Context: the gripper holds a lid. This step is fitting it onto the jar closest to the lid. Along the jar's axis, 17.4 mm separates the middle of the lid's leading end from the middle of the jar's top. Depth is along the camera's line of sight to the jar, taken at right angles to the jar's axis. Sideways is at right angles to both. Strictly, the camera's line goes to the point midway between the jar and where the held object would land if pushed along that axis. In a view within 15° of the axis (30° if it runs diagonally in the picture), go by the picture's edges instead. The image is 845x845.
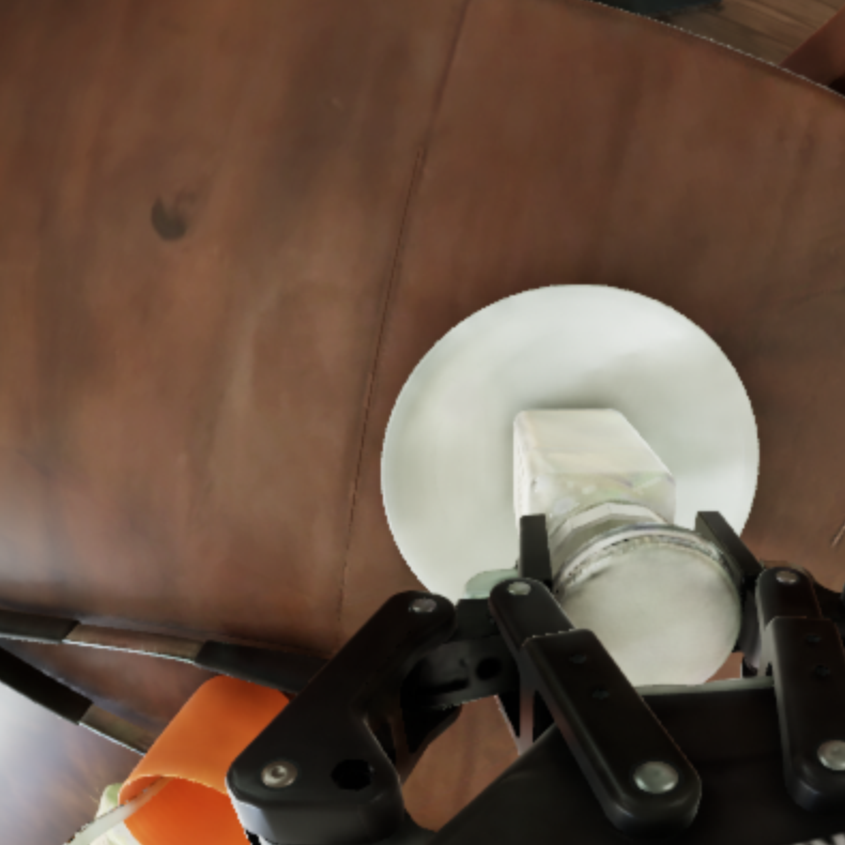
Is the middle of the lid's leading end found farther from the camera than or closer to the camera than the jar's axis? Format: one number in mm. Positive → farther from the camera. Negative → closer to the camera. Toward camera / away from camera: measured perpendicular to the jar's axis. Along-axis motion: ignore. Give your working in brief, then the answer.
Leading end at (641, 609), jar at (616, 582)
Gap along the axis ≈ 17.4 mm
Pushed straight on, it lands at (625, 573)
Its miss has a component of 5.4 px closer to the camera
Scale that way ≈ 3.37 px/mm
Offset = 5.4 / 3.37 = 1.6 mm
Final answer: -1.6

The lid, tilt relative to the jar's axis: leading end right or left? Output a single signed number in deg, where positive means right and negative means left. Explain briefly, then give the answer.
Leading end at (641, 609)
10 mm back along its center line: (648, 633)
If it were straight, that would be at (651, 633)
The difference has a component of 2.7 px left
At about 4.68 px/mm, that's 2.7 / 4.68 = 0.6 mm
Its back end leans asin(0.6 / 10) = 3° that way, so its leading end points right
Final answer: 3

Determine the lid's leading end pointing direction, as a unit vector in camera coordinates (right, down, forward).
[0.00, -0.32, 0.95]

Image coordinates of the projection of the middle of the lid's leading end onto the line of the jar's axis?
(630, 619)
